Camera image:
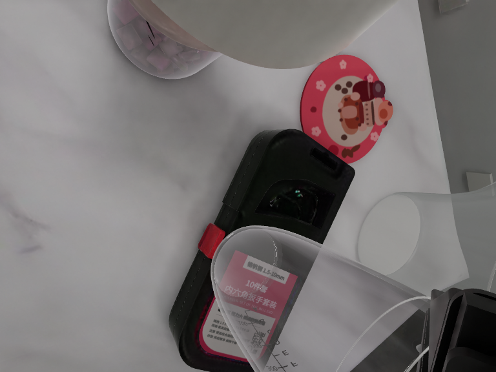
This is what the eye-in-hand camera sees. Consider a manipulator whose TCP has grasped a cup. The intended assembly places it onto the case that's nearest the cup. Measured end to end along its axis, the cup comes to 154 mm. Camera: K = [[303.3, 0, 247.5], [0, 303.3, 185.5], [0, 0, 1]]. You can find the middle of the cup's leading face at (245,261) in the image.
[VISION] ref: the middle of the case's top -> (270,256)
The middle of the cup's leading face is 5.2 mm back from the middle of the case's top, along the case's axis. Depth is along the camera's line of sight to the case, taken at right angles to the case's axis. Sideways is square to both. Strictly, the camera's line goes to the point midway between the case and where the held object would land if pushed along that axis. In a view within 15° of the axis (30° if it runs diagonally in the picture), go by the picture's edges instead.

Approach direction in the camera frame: [-0.43, -0.15, 0.89]
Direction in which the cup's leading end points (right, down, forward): [-0.47, -0.20, 0.86]
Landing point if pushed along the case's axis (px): (242,259)
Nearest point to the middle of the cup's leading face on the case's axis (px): (273,259)
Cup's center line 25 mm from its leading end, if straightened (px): (259,273)
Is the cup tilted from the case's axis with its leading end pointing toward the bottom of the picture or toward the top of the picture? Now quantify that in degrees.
1 deg up
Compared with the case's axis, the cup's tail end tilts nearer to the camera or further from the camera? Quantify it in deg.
4 deg further
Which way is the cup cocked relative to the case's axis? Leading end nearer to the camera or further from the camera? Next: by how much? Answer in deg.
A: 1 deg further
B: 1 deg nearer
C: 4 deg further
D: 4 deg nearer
D
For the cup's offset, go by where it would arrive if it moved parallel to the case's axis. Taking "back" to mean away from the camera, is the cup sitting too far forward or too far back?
too far forward
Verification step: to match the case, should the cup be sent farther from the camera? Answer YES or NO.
YES
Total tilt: 4 deg
